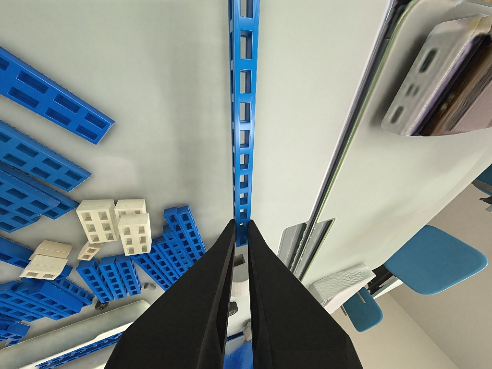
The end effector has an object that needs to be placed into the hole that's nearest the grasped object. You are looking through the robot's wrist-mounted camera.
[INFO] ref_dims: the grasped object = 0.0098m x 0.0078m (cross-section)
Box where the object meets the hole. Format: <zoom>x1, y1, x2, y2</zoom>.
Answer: <zoom>170, 170, 300, 300</zoom>
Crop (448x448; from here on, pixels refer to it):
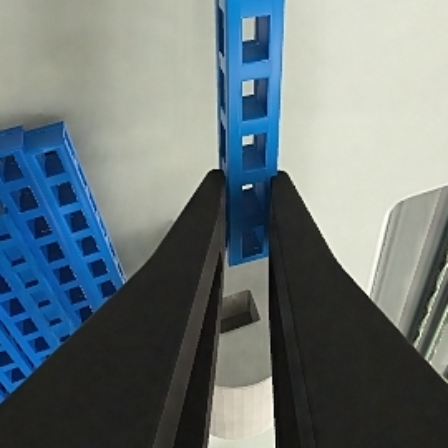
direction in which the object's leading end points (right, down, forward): [-0.02, 0.87, 0.49]
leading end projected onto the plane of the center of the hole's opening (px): (246, 339)
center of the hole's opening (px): (235, 310)
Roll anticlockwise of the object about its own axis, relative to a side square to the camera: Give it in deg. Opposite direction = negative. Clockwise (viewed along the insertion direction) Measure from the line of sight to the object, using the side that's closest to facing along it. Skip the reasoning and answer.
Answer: 18
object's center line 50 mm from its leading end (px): (248, 41)
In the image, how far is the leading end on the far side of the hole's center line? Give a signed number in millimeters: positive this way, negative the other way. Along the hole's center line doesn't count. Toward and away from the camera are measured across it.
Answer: -7.5
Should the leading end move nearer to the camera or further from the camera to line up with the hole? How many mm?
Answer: further, 7.5 mm
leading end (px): (246, 247)
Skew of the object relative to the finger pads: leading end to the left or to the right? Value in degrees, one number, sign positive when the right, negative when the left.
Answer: 0
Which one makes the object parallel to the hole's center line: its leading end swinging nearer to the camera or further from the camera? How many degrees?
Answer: further, 8 degrees
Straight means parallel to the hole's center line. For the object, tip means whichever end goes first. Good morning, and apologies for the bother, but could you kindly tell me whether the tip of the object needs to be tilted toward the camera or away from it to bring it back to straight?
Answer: Away
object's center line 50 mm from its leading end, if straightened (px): (247, 64)
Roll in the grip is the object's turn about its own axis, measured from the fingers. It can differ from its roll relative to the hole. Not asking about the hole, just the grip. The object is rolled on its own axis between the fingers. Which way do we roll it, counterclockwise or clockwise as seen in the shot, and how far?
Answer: Clockwise, 19°
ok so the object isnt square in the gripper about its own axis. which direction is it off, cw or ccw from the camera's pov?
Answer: ccw
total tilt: 8 degrees
